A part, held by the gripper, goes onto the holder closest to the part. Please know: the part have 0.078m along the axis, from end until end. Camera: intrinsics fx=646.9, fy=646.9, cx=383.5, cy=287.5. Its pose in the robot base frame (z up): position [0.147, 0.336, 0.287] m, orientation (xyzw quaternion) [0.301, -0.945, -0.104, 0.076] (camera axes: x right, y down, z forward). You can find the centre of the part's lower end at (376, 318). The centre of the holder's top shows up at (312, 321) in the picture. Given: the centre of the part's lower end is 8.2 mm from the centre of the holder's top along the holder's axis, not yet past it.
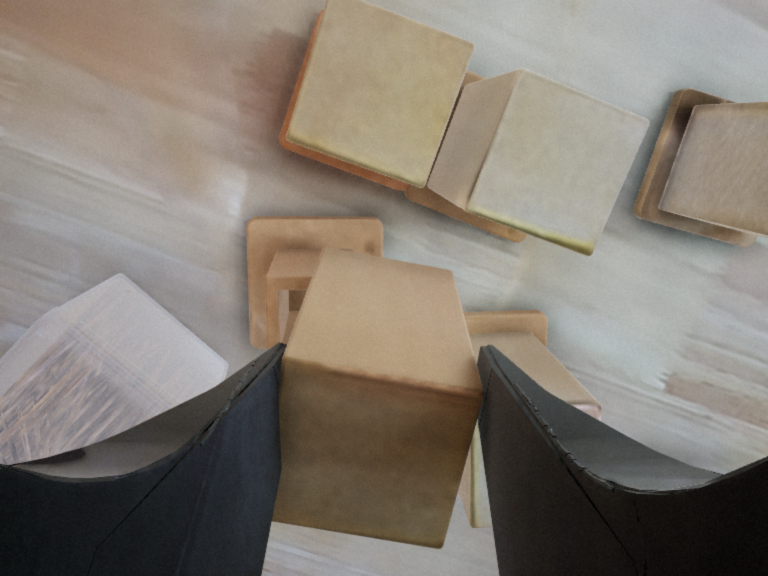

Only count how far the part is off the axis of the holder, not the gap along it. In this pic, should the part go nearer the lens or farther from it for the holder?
Farther
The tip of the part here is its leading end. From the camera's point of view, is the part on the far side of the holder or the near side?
The near side
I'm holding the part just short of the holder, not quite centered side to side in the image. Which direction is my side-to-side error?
Rightward.
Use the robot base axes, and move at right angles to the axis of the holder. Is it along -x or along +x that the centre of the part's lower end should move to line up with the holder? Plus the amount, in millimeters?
16 mm +x
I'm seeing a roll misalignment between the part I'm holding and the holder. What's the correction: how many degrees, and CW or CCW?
9° CCW
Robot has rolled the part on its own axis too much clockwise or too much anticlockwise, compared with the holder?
clockwise
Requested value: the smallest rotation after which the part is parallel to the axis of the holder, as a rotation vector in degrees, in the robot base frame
[8, -1, 0]
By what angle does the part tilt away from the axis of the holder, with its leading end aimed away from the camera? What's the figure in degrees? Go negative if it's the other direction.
-6
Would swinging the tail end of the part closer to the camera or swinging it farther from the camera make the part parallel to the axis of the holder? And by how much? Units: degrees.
6° closer
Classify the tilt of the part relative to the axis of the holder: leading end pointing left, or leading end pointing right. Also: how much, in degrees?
6° right
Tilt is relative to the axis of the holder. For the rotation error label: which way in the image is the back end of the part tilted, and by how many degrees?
Left, 6°
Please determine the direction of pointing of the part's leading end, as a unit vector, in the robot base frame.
[-0.01, -0.14, -0.99]
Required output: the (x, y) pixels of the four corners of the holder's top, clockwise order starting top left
(263, 276), (359, 276), (359, 363), (266, 365)
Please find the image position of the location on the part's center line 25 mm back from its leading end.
(374, 352)
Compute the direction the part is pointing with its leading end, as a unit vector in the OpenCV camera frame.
[0.01, -0.35, 0.94]
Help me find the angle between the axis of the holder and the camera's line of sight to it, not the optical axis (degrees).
17
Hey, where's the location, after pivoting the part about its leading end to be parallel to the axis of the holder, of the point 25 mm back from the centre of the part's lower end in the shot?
(383, 343)
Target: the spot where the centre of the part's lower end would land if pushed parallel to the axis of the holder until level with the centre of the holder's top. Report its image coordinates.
(375, 311)
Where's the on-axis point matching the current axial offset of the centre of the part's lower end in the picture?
(312, 328)
